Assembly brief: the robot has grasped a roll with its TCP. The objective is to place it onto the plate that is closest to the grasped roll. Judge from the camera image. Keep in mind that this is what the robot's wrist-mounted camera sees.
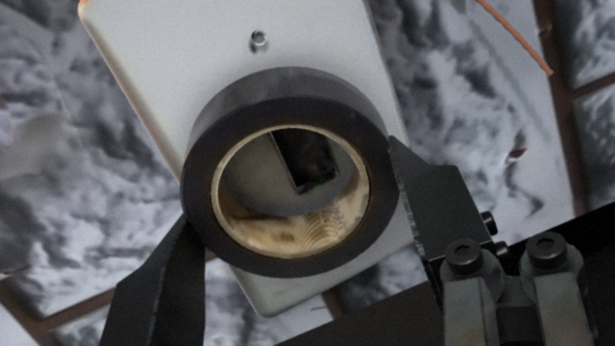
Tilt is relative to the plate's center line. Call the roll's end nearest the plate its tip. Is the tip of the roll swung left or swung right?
It's swung right.

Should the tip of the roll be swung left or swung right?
It should be swung left.

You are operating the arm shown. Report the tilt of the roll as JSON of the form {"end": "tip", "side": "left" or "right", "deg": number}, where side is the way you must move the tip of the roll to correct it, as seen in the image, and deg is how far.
{"end": "tip", "side": "left", "deg": 7}

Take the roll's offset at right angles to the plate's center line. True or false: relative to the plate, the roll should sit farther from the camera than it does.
False

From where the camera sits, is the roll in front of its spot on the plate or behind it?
behind

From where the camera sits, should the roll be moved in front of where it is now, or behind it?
in front

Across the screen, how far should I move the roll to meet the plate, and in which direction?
1.8 mm to the right
